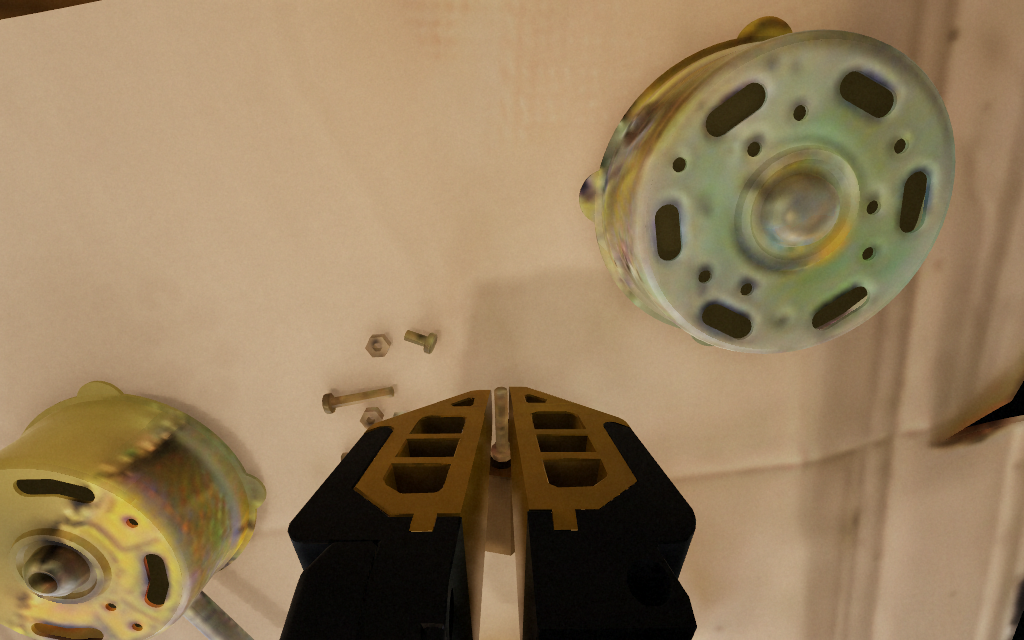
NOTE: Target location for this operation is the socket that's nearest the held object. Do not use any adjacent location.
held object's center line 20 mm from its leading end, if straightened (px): (501, 394)
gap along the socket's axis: 2.0 mm
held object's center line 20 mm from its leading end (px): (501, 399)
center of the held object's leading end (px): (502, 454)
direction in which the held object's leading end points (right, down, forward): [0.01, 0.89, 0.45]
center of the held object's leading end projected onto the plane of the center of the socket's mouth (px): (502, 459)
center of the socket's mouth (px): (502, 461)
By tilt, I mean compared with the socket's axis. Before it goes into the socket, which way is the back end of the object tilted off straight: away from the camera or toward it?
The back end is tilted 8° toward the camera.
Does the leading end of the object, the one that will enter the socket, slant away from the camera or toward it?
away
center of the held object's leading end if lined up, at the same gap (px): (502, 455)
